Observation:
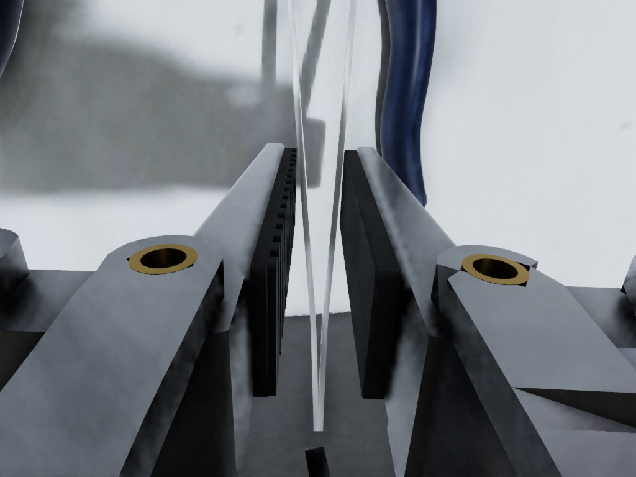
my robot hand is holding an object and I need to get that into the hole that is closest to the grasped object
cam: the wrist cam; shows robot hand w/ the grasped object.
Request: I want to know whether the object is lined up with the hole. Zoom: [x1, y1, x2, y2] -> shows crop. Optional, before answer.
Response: [210, 277, 410, 477]
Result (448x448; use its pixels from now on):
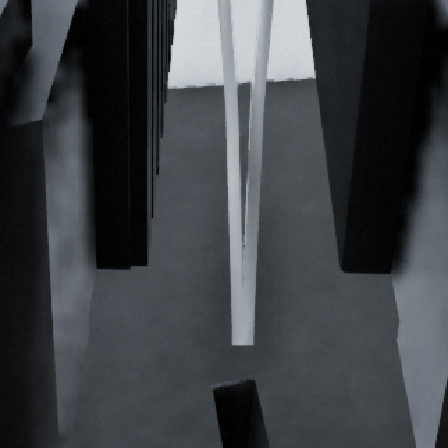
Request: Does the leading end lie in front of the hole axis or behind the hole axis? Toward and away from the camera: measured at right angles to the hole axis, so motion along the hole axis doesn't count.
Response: behind
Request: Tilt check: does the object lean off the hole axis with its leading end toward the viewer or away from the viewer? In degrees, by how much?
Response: 19.6° toward
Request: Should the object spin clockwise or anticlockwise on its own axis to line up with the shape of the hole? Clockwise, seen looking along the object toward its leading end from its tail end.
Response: anticlockwise
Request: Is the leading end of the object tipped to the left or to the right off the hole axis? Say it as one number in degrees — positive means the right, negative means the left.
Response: 4.8
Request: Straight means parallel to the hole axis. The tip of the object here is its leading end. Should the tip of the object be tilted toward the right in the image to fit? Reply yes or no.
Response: no
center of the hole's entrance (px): (239, 415)
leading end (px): (242, 330)
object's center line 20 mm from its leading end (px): (243, 178)
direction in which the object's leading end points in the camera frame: [-0.01, 0.99, 0.17]
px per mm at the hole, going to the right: 8.6
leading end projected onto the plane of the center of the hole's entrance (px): (241, 347)
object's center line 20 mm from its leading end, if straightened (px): (254, 214)
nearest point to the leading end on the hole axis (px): (241, 397)
